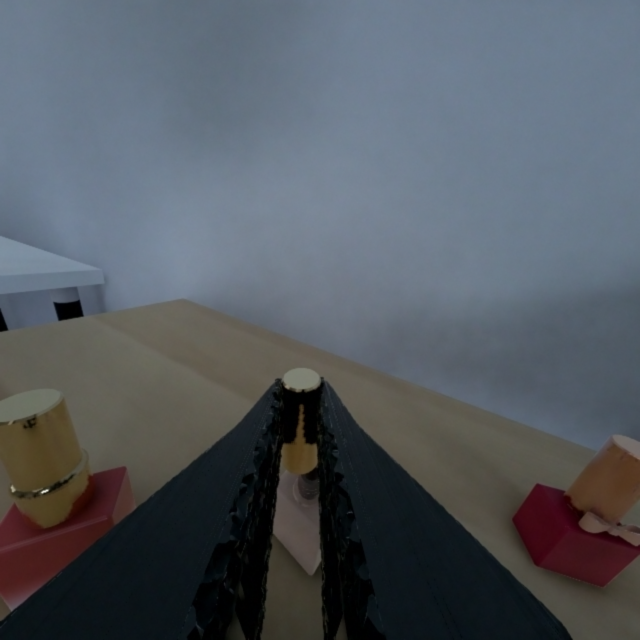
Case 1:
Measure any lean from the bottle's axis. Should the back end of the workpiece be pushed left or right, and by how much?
Right, 5°

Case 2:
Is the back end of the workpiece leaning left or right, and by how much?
Left, 5°

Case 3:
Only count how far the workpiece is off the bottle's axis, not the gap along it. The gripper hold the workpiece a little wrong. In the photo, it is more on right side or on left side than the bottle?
Left side

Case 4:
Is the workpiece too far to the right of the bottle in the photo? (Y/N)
N

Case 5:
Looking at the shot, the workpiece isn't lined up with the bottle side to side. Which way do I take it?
Right

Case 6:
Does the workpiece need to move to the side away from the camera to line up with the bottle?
Yes

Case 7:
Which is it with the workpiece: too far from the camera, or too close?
Too close to the camera, 0.9 mm.
